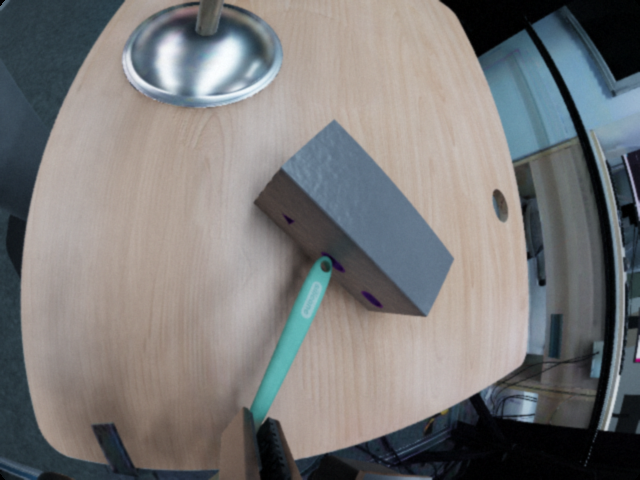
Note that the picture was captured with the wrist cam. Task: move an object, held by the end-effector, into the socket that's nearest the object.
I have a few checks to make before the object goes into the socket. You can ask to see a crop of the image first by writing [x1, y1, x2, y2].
[260, 220, 380, 340]
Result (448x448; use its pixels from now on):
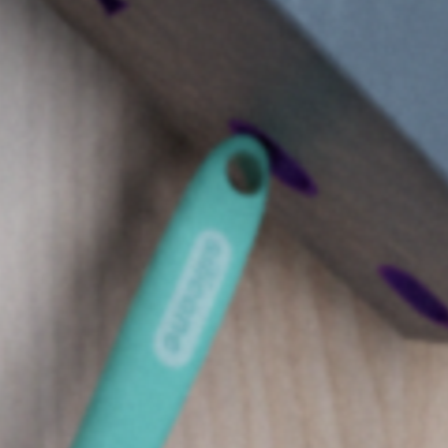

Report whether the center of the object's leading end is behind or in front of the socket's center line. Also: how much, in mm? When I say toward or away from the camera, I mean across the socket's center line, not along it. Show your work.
Leading end at (252, 140), socket at (273, 158)
Gap along the axis ≈ 0.4 mm
Pushed straight in, it lands at (253, 139)
Its miss has a component of 3.6 px toward the viewer
Scale that way ≈ 2.07 px/mm
Offset = 3.6 / 2.07 = 1.7 mm
Final answer: in front, 1.7 mm

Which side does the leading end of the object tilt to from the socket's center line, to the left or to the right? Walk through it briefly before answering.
Leading end at (252, 140)
50 mm back along its center line: (138, 398)
If it were straight, that would be at (75, 372)
The difference has a component of 65.2 px to the right
At about 6.44 px/mm, that's 65.2 / 6.44 = 10.1 mm
Its back end leans asin(10.1 / 50) = 12° that way, so its leading end points to the left
Final answer: left

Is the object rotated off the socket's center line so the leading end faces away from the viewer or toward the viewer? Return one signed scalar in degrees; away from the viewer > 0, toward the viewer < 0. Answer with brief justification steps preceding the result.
If it were straight, the object would be seen about 69° from end-on
It's seen about 59° from end-on
Its back end leans 69 - 59 = 10° toward the viewer, so its leading end points away from the viewer
Final answer: 10
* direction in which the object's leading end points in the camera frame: [0.36, -0.75, 0.56]
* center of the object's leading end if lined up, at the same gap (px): (271, 160)
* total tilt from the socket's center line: 16°
